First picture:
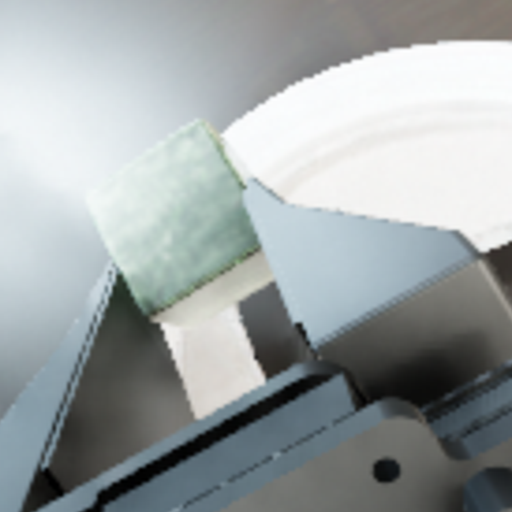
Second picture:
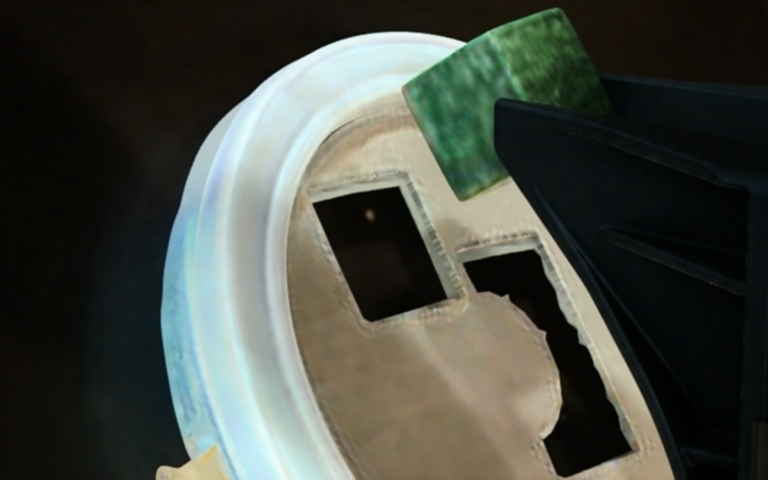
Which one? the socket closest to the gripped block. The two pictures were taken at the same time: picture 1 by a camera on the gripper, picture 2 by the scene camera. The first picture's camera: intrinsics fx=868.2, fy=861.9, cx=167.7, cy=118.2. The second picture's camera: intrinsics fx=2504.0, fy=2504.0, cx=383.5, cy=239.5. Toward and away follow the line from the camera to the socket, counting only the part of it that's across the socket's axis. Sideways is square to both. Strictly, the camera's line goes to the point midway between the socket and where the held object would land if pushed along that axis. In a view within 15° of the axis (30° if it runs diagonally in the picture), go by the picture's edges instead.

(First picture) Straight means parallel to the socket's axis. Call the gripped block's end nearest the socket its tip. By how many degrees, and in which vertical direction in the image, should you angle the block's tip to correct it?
1.9° down

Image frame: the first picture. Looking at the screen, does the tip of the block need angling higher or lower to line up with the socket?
Lower

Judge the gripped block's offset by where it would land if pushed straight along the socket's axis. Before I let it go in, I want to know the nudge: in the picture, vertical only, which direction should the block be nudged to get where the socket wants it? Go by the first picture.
Down

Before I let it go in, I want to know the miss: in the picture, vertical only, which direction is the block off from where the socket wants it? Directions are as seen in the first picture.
Up

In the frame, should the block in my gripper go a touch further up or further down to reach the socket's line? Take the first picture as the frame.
down

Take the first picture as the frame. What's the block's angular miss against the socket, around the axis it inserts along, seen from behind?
6.3 degrees counterclockwise

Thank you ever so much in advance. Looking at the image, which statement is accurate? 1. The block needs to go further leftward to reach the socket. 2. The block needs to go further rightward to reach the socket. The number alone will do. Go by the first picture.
2

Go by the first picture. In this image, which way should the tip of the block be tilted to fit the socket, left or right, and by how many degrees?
Right, 1.7 degrees

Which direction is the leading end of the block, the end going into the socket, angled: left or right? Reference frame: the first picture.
left

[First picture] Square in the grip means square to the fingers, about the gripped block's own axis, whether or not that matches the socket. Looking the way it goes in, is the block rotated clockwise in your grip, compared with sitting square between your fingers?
No
